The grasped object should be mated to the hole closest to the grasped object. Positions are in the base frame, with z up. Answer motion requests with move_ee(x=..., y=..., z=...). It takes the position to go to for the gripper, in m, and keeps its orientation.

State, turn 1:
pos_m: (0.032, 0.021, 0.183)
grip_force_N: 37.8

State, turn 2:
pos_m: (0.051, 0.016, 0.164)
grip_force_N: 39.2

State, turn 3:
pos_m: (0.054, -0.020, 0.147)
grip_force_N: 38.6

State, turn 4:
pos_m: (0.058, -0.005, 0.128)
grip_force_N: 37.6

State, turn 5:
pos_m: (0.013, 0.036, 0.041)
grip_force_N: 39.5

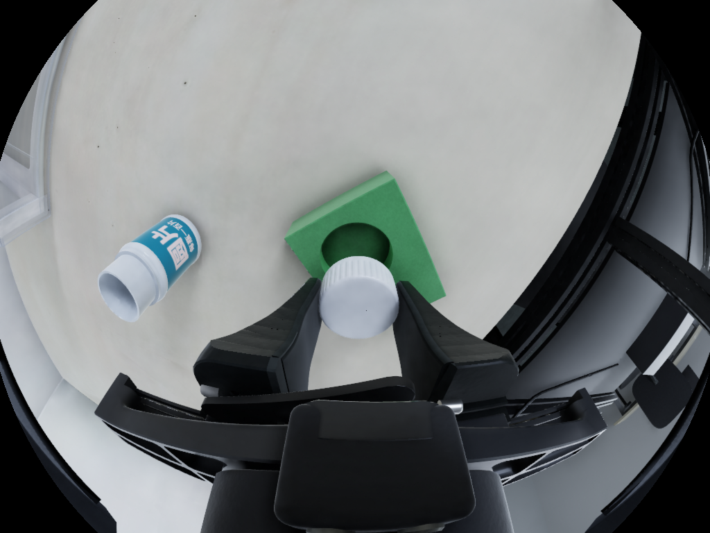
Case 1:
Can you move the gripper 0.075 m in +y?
move_ee(x=0.013, y=0.111, z=0.041)

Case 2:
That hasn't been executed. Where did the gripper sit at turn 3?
(0.054, -0.020, 0.147)

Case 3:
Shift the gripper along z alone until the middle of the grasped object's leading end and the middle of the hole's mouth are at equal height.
move_ee(x=0.013, y=0.036, z=0.028)

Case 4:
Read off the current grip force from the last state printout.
39.5 N
